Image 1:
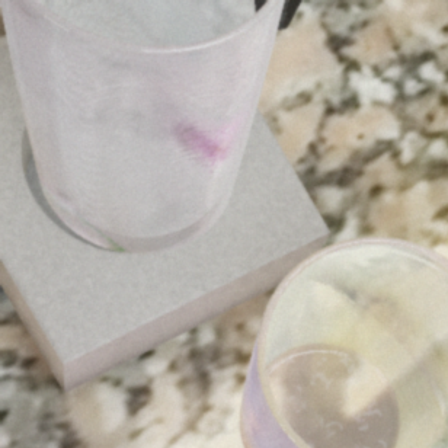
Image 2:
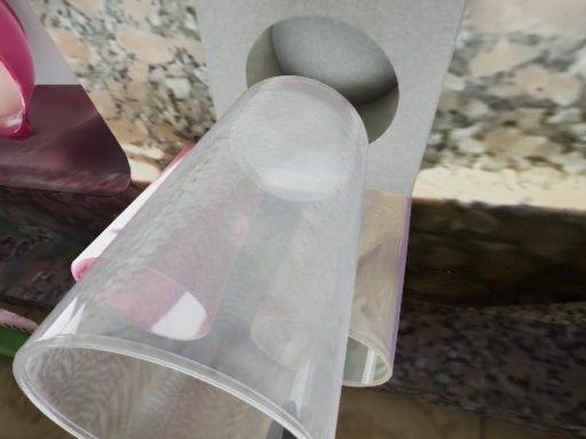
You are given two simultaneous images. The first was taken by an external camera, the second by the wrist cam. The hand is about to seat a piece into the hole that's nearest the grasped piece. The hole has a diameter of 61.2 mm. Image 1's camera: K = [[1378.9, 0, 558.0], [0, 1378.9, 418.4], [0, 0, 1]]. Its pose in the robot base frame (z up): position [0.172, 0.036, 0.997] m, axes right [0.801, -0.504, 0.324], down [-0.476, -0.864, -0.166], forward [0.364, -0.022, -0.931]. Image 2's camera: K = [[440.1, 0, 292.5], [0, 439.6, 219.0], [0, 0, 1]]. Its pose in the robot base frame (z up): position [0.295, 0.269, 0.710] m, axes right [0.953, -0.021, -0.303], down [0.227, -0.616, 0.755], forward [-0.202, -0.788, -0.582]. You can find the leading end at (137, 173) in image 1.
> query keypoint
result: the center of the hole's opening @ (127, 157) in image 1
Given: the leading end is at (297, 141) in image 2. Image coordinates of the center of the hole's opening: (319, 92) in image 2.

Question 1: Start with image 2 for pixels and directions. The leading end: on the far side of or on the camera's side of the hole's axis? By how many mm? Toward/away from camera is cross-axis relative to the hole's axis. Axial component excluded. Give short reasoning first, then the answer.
Image 2: leading end at (297, 141), hole at (319, 92)
Image 1: leading end at (137, 173), hole at (127, 157)
Let g be the gap along the axis, d the offset away from image 2's camera, and s the offset to the right in image 2
s ≈ 0.3 mm
In image 2 it looks 19.9 mm out along the axis: 0.62 g + 0.78 d = 19.9
In image 1 it looks -4.1 mm out along the axis: 0.34 g - 0.91 d + 0.25 s = -4.1
Solving: g = 17.9 mm, d = 11.3 mm
Answer: 11.3 mm to the far side
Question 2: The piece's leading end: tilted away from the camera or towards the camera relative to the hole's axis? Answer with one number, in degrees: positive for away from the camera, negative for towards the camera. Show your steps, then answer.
Leading end at (297, 141)
50 mm back along its center line: (259, 228)
If it were straight, that would be at (251, 243)
The difference has a component of 14.5 px towards the camera
At about 1.68 px/mm, that's 14.5 / 1.68 = 8.6 mm
Its tail end leans asin(8.6 / 50) = 10° that way, so its leading end points away from the camera
Answer: 10
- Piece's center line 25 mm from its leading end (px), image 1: (138, 129)
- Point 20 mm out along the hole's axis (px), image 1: (129, 134)
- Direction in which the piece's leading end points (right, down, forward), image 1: [-0.29, 0.33, 0.90]
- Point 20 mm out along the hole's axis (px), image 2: (304, 124)
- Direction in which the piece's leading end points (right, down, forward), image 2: [0.24, -0.66, 0.71]
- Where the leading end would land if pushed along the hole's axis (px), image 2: (310, 113)
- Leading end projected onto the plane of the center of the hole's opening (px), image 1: (135, 192)
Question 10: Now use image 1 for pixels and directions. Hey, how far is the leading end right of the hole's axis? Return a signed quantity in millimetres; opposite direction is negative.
3.4
